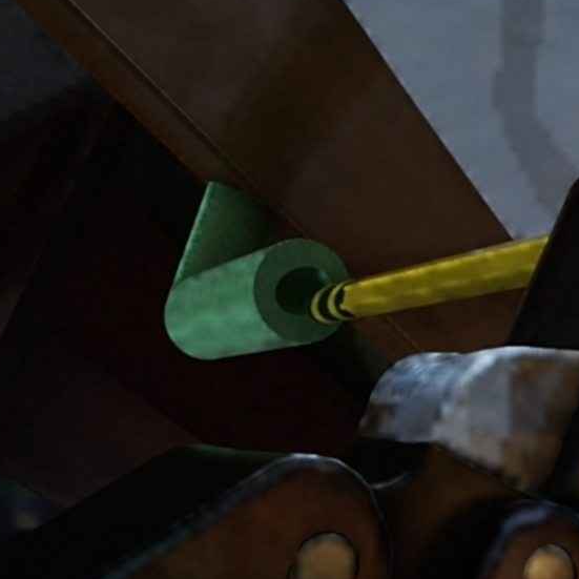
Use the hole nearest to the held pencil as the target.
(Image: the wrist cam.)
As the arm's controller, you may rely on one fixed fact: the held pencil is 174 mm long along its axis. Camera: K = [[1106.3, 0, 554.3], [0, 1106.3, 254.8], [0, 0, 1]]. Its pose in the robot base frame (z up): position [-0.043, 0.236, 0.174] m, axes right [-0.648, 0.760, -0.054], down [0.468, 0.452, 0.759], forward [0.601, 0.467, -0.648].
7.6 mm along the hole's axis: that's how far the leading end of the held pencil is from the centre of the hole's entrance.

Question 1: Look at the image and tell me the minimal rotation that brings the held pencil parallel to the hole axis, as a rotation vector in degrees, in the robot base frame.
[0, 1, 1]
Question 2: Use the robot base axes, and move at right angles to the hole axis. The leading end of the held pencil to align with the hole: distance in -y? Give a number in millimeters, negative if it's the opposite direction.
2
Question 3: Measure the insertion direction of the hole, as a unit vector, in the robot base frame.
[0.92, 0.00, -0.40]
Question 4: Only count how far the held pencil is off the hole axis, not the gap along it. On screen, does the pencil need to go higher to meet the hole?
Yes
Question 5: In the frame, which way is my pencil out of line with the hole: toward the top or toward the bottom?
bottom
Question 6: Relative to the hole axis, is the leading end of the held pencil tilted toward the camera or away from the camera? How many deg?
toward, 1°
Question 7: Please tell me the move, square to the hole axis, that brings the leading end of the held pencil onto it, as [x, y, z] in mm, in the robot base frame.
[-1.1, -2.4, -2.6]
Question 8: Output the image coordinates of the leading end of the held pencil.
(326, 306)
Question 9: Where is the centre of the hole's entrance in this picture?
(303, 290)
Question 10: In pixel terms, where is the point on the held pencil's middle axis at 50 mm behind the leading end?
(482, 272)
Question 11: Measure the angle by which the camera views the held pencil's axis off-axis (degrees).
25°
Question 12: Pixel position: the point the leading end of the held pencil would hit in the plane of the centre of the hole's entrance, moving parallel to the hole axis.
(309, 310)
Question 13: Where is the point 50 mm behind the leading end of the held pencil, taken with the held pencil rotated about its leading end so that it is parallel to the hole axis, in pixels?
(475, 273)
